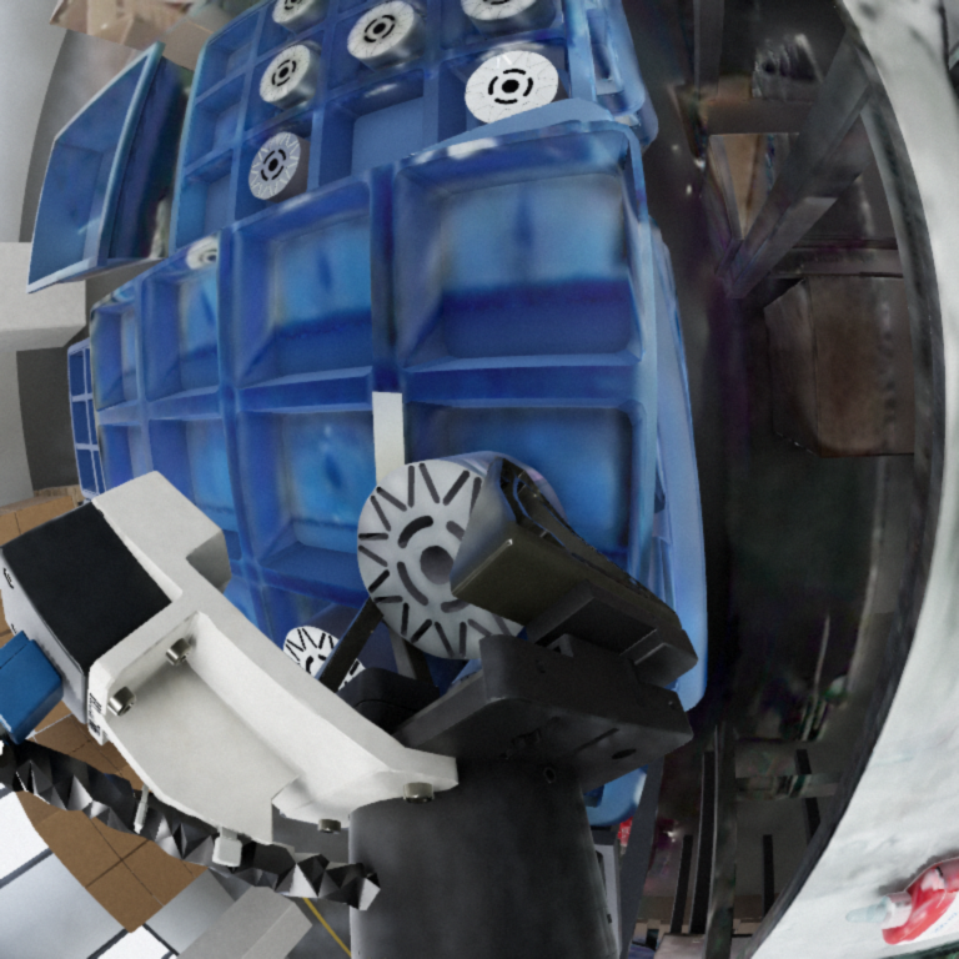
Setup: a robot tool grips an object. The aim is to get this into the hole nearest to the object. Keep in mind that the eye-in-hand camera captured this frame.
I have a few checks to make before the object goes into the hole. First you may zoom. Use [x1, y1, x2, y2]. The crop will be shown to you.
[220, 320, 730, 830]
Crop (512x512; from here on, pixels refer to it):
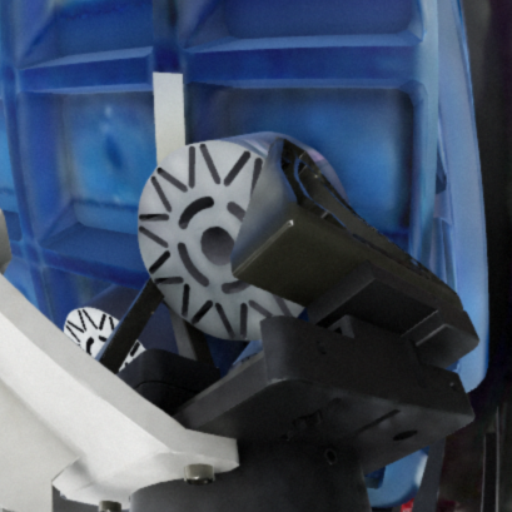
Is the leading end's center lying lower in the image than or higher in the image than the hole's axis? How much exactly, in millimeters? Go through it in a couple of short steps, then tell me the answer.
Leading end at (267, 219), hole at (297, 196)
Gap along the axis ≈ 7.9 mm
Pushed straight in, it lands at (274, 213)
Its miss has a component of 19.9 px toward the bottom of the picture
Scale that way ≈ 2.18 px/mm
Offset = 19.9 / 2.18 = 9.1 mm
=> Lower, 9.1 mm
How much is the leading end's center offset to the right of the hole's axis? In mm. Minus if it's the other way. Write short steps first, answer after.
Leading end at (267, 219), hole at (297, 196)
Gap along the axis ≈ 7.9 mm
Pushed straight in, it lands at (274, 213)
Its miss has a component of 23.0 px left
Scale that way ≈ 2.19 px/mm
Offset = 23.0 / 2.19 = 10.5 mm
=> -10.5
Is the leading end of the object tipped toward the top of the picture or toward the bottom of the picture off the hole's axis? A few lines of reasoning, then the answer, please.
Leading end at (267, 219)
30 mm back along its center line: (232, 238)
If it were straight, that would be at (237, 245)
The difference has a component of 6.1 px toward the top of the picture
At about 2.46 px/mm, that's 6.1 / 2.46 = 2.5 mm
Its rear end leans asin(2.5 / 30) = 5° that way, so its leading end points toward the bottom of the picture
=> Down
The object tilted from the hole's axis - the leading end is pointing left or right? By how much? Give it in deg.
Right, 4 degrees
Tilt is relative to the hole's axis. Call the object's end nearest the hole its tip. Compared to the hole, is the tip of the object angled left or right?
Right.
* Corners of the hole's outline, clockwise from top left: (180, 81), (428, 78), (415, 313), (196, 282)
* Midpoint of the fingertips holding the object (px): (222, 218)
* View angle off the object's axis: 30 degrees
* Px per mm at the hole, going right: 2.2
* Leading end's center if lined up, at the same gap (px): (291, 202)
